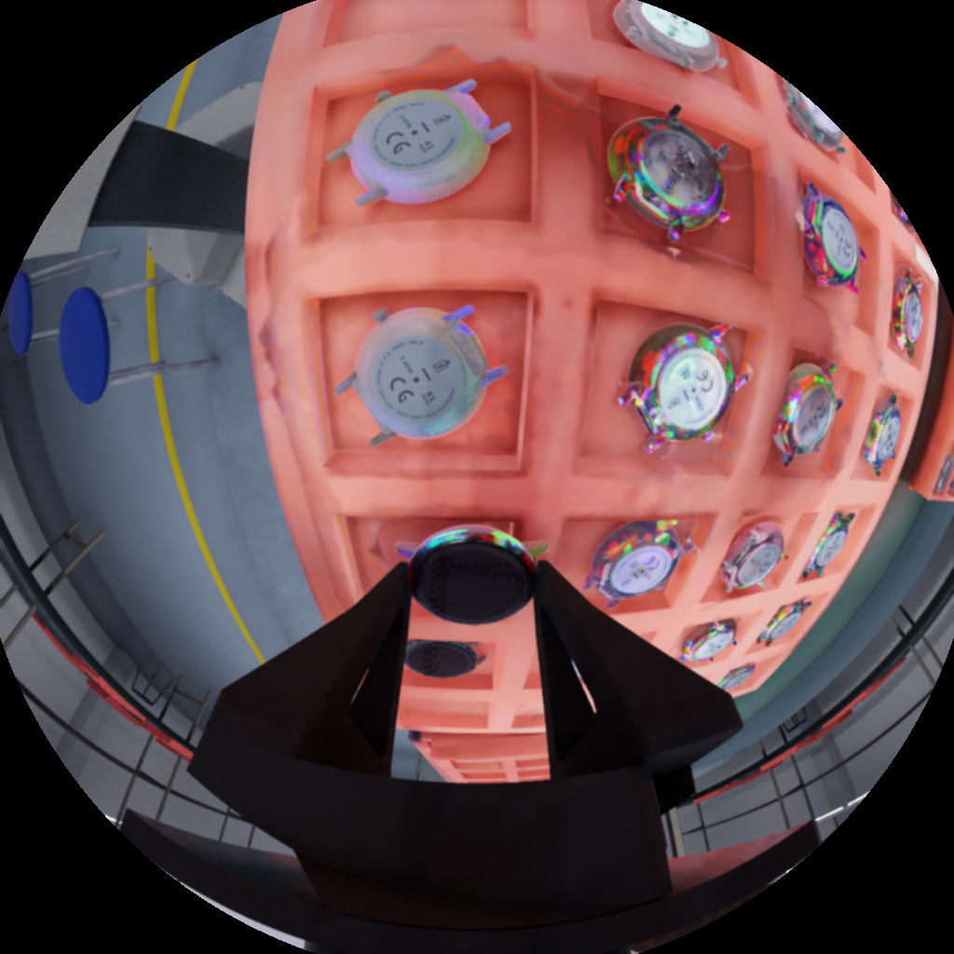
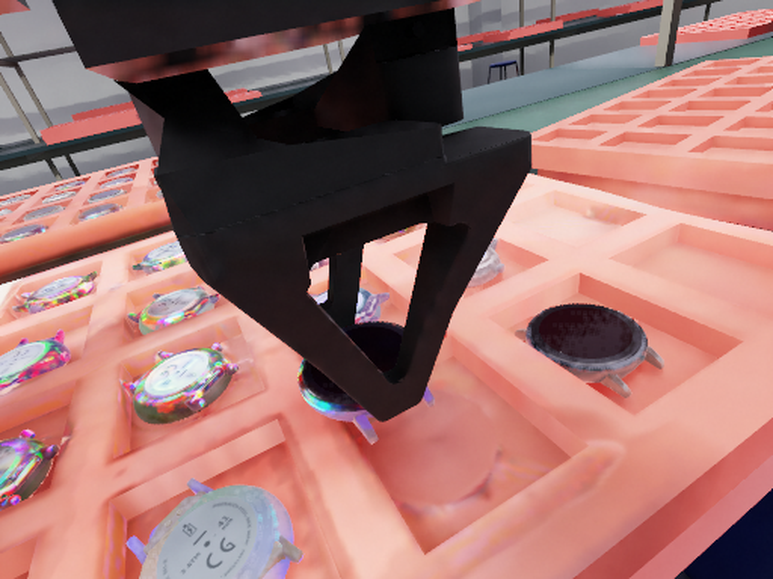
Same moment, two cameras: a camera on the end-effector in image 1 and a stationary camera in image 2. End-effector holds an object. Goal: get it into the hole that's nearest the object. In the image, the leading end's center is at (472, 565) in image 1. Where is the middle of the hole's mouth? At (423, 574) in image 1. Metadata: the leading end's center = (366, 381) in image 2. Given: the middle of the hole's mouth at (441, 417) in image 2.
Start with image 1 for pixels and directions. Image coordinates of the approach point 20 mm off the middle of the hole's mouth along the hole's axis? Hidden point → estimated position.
(416, 612)
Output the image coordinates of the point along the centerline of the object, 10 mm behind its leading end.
(471, 586)
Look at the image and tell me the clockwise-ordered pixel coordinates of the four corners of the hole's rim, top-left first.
(330, 513), (514, 521), (503, 620), (357, 610)
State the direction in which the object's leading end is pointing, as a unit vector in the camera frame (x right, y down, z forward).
[0.02, -0.46, 0.89]
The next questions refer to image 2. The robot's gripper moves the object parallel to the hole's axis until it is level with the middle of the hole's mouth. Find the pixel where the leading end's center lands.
(372, 403)
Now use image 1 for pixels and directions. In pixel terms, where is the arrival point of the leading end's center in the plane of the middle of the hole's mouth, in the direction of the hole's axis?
(473, 545)
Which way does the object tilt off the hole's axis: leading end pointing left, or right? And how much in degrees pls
0 deg
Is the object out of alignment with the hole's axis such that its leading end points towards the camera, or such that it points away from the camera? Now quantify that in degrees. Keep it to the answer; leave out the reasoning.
Away, 1 deg
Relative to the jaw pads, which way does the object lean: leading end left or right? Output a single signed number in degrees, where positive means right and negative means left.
1
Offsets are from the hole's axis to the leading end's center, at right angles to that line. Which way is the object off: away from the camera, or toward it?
toward
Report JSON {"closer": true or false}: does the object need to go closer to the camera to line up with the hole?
{"closer": false}
